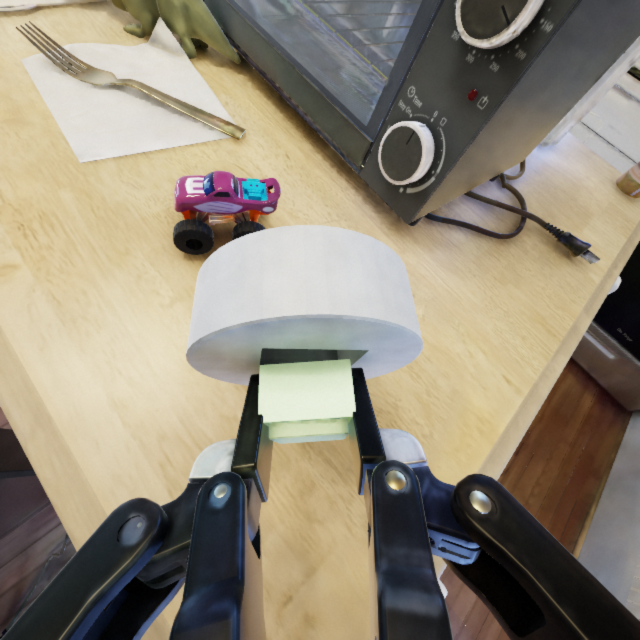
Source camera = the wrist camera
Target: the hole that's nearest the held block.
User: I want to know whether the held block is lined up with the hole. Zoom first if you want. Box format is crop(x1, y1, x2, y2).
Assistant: crop(230, 300, 410, 480)
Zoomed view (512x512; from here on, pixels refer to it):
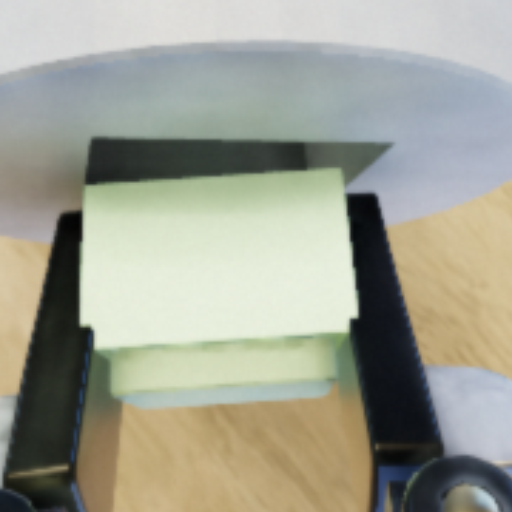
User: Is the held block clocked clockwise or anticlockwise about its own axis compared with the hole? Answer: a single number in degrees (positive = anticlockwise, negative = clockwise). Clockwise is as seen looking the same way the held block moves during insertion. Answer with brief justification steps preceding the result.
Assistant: Across its leading end, its midline runs from (107,219) to (334,204)
Matched to the hole, that would run from (105,211) to (329,212)
So it's rolled about 14° anticlockwise
Answer: 14
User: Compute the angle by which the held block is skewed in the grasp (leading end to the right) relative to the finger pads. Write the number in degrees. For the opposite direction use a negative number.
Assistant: 0
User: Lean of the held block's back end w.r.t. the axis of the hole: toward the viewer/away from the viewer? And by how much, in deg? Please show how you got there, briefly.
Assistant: If it were straight, the held block would be seen about 76° from end-on
It's seen about 74° from end-on
Its back end leans 76 - 74 = 2° toward the viewer, so its leading end points away from the viewer
Answer: 2° toward
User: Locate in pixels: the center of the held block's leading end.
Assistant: (221,211)
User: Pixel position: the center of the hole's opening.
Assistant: (221,184)
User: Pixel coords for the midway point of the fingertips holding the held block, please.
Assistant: (223,248)
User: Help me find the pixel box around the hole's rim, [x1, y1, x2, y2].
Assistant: [79, 137, 396, 217]
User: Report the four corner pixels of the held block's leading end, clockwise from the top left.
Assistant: (83,184), (342,167), (328,232), (126,246)
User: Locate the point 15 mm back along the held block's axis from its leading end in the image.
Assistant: (226,323)
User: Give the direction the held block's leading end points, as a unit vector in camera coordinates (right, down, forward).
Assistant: [-0.06, -0.89, 0.45]
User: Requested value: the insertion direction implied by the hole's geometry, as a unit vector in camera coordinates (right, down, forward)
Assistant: [-0.06, -0.91, 0.42]
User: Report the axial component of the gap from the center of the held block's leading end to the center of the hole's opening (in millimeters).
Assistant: 3.0
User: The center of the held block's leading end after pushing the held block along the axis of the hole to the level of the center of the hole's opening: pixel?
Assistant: (220,190)
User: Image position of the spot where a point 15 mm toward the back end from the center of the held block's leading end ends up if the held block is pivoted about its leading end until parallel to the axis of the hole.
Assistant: (226,323)
